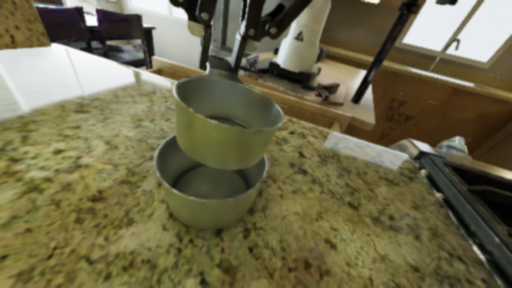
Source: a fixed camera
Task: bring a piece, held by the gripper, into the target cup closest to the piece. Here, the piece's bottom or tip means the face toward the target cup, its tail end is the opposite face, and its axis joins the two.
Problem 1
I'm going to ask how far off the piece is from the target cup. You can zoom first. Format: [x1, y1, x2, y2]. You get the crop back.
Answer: [120, 20, 360, 260]
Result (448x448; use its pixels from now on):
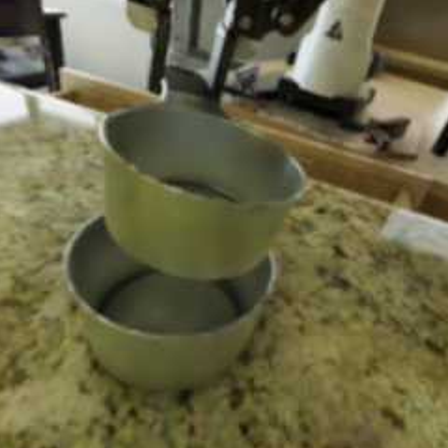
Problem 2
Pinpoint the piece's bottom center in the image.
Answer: [192, 223]
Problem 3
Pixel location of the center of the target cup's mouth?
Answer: [178, 251]
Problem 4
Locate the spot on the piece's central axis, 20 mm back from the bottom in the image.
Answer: [203, 181]
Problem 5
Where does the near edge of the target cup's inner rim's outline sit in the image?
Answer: [168, 335]
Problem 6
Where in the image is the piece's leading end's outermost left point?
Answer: [107, 207]
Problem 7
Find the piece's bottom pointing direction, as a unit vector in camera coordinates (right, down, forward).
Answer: [-0.30, 0.78, 0.55]
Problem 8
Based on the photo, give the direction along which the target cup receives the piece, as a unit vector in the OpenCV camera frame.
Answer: [-0.19, 0.79, 0.58]
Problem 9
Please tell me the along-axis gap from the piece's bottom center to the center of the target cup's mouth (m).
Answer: 0.0151
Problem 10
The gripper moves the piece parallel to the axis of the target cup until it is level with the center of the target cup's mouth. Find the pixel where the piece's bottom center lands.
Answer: [189, 250]
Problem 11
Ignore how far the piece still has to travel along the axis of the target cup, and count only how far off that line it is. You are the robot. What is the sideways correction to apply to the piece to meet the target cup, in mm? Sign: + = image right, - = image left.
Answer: -4.7 mm
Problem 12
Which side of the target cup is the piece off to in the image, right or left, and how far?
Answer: Right, 4.7 mm
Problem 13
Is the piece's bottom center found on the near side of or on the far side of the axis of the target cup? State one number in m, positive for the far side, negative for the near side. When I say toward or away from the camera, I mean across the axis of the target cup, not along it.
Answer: 0.0013
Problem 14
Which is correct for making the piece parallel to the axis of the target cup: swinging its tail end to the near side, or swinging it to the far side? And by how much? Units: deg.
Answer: 0.5° to the near side
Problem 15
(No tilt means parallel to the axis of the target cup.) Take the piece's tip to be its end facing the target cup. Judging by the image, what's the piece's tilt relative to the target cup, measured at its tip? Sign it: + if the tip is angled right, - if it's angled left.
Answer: -6.4°
